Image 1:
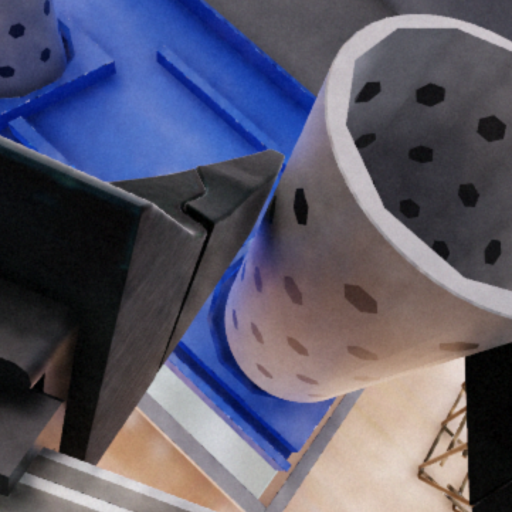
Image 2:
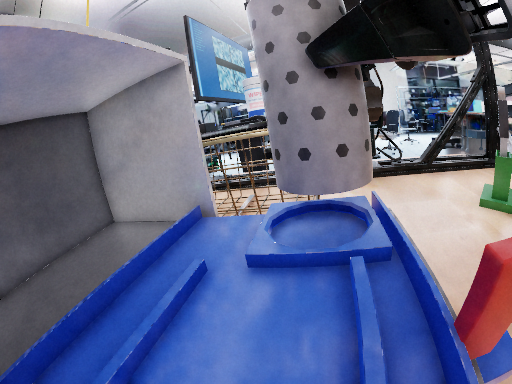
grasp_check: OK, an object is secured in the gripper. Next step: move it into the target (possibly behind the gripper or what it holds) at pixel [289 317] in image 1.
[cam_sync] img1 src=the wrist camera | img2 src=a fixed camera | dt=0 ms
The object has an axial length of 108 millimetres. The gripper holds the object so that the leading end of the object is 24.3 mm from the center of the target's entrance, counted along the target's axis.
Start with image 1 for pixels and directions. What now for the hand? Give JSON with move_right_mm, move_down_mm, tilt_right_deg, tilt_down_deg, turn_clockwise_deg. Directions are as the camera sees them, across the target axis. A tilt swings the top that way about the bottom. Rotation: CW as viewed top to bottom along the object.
{"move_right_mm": 0.5, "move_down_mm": -7.1, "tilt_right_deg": 0, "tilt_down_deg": 0, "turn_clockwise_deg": 0}
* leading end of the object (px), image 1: (304, 318)
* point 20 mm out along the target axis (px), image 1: (302, 303)
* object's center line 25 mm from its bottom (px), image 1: (326, 298)
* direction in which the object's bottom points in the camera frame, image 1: [-0.31, 0.43, 0.84]
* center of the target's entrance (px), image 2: (318, 219)
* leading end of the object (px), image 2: (324, 178)
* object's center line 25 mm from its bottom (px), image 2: (320, 137)
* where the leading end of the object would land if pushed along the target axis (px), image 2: (327, 216)
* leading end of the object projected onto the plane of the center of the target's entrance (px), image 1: (287, 333)
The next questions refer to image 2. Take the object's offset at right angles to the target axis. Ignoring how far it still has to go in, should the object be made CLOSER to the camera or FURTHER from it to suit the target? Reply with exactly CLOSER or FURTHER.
CLOSER
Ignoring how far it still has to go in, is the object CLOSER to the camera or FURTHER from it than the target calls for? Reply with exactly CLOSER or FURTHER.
FURTHER
